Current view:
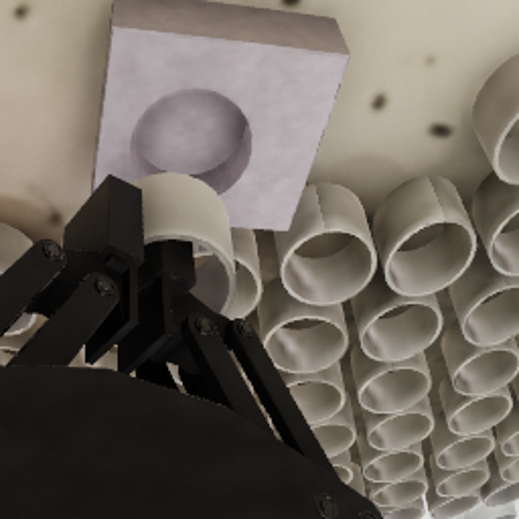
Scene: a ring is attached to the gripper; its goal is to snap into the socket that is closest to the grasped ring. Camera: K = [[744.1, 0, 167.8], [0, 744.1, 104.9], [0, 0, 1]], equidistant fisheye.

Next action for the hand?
Move the ring 6.7 mm to the right and 5.5 mm nearer to the camera. Then slide it straight in.

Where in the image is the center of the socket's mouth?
(191, 149)

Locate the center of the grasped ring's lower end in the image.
(166, 230)

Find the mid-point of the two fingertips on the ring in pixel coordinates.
(125, 208)

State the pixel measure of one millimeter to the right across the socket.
4.2

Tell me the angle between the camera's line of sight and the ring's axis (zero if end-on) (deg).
46°

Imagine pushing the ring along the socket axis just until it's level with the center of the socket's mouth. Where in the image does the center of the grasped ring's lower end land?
(164, 168)

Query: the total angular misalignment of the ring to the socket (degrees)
1°
